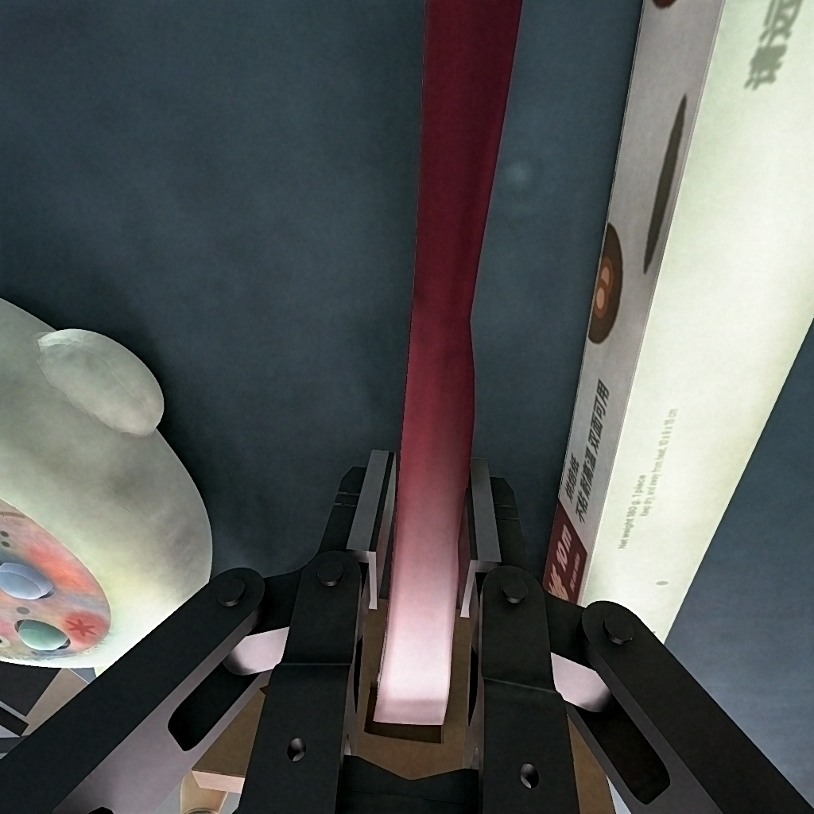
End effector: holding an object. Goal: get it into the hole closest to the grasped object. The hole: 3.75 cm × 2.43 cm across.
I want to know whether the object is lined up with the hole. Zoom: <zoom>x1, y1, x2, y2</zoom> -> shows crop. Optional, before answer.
<zoom>290, 510, 550, 770</zoom>
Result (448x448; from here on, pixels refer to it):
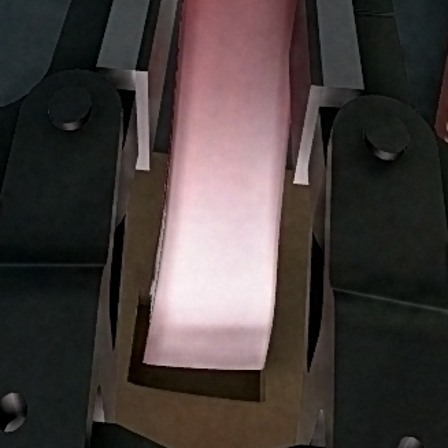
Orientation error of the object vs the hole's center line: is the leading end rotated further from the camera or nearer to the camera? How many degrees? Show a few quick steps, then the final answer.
If it were straight, the object would be seen about 23° from end-on
It's seen about 22° from end-on
Its tail end leans 23 - 22 = 1° nearer to the camera, so its leading end points further from the camera
So: Further, 1°
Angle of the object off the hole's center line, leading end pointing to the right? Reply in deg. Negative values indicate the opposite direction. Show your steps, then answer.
Leading end at x=203, y=328
50 mm back along its center line: x=212, y=234
If it were straight, that would be at x=223, y=233
The difference has a component of 11.4 px to the left
At about 4.2 px/mm, that's 11.4 / 4.2 = 2.7 mm
Its tail end leans asin(2.7 / 50) = 3° that way, so its leading end points to the right
So: 3
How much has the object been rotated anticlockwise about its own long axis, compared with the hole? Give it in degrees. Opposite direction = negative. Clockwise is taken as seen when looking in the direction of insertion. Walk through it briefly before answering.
Across its leading end, its midline runs from x=146, y=325 to x=261, y=331
Matched to the hole, that would run from x=146, y=322 to x=261, y=335
So it's rolled about 3° anticlockwise
So: 3
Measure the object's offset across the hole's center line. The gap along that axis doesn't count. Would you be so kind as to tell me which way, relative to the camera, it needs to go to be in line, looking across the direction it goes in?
Toward the camera
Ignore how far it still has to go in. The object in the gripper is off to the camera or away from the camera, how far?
Away from the camera, 1.9 mm.
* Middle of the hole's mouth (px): x=199, y=342
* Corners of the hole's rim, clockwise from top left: x=139, y=286, x=265, y=304, x=265, y=404, x=125, y=385
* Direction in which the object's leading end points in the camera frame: [-0.04, 0.84, 0.55]
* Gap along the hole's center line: 4.4 mm
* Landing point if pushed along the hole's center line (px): x=202, y=335
